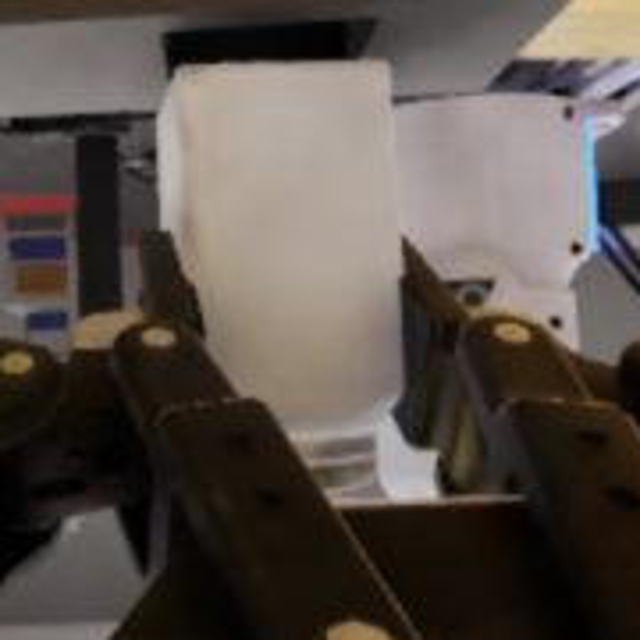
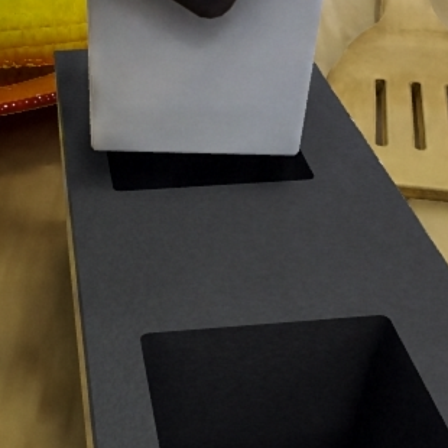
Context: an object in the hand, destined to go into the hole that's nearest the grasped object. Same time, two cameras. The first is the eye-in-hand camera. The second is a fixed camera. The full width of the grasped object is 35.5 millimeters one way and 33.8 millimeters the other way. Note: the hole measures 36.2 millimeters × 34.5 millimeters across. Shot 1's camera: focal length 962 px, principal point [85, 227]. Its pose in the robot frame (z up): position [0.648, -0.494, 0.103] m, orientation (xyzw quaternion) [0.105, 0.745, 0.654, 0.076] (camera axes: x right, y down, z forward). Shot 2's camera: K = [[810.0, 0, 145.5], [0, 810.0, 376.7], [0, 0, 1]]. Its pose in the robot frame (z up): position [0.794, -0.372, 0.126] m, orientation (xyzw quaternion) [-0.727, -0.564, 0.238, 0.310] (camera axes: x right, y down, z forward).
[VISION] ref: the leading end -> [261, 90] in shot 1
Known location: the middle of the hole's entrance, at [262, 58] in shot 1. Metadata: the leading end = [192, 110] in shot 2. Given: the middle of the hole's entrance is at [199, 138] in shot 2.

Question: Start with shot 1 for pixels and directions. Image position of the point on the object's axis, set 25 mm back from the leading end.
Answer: [268, 232]

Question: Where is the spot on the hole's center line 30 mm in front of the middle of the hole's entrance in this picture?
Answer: [271, 226]

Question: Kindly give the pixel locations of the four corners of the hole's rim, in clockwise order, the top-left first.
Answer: [160, 31], [381, 17], [348, 81], [169, 91]

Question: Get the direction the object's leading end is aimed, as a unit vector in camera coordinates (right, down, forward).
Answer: [-0.03, -0.99, 0.12]

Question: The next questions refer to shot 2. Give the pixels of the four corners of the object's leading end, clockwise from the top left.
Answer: [102, 70], [279, 74], [299, 157], [90, 152]

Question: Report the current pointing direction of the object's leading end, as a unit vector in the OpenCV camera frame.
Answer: [-0.02, 0.72, 0.69]

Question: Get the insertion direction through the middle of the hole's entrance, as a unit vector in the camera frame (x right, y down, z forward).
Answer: [0.00, 0.72, 0.69]

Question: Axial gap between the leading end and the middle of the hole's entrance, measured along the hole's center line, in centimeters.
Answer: 0.6 cm

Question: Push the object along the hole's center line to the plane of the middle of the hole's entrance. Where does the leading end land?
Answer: [191, 140]

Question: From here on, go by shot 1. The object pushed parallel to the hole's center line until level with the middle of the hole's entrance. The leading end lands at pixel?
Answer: [259, 56]

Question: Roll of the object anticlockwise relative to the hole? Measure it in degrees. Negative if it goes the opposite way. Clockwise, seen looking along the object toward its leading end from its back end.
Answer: -8

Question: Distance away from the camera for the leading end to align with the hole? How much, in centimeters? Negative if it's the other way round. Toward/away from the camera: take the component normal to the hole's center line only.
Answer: +0.2

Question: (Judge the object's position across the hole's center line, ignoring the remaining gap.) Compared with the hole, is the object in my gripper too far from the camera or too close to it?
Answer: It's too close to the camera.

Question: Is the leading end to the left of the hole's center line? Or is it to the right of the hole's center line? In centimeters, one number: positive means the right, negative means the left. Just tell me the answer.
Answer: -0.1

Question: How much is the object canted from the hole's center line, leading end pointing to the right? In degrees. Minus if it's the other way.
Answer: 0

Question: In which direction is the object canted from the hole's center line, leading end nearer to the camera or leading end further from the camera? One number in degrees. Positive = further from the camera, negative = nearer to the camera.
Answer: -1

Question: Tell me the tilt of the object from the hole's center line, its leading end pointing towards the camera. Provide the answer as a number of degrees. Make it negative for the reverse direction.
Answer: +1

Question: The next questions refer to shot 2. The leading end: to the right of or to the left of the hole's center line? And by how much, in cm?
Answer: 0.2 cm left

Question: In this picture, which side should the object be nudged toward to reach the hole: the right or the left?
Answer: It should be nudged toward the right.
